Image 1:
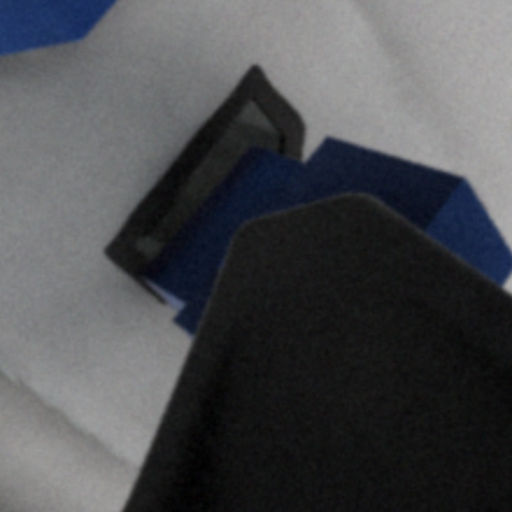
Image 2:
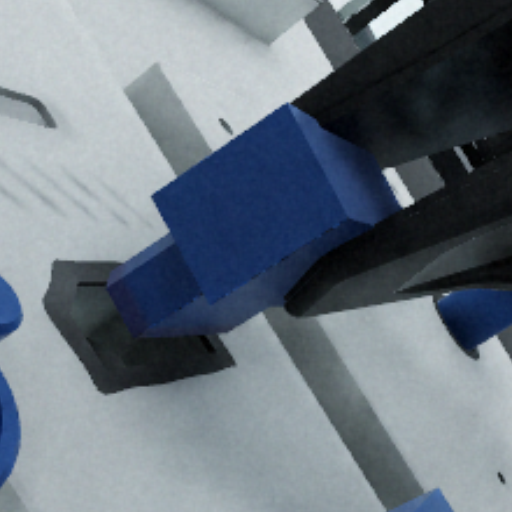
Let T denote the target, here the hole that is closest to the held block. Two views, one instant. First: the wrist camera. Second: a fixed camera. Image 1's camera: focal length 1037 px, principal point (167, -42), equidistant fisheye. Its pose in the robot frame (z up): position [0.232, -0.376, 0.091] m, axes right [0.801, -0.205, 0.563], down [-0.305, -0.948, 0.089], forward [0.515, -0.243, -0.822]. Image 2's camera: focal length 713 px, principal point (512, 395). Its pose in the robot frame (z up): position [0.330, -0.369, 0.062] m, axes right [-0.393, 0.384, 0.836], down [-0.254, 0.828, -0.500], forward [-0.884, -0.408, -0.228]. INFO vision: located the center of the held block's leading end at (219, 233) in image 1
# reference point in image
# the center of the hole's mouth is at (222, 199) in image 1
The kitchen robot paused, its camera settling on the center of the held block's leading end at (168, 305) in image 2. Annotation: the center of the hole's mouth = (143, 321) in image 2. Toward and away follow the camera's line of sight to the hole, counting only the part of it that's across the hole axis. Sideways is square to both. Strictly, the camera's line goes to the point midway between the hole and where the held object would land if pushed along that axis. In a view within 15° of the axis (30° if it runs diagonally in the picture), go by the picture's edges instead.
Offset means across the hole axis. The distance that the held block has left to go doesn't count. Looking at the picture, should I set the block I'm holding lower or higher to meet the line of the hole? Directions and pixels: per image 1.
higher
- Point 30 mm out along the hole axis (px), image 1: (460, 300)
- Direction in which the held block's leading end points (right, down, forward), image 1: [-0.53, -0.07, 0.85]
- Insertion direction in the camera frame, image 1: [-0.56, -0.09, 0.82]
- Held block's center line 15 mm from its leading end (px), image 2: (274, 237)
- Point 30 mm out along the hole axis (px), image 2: (360, 162)
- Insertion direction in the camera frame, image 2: [-0.84, 0.50, 0.23]
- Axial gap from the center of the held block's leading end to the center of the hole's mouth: 1.7 mm
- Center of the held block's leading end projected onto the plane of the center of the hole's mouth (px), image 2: (156, 313)
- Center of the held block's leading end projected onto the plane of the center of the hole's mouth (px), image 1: (208, 228)

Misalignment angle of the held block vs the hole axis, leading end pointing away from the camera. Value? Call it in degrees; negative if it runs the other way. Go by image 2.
0

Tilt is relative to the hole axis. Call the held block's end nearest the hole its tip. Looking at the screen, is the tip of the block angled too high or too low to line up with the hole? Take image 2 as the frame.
Too high

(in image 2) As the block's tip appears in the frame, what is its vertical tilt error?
Tip tilted up
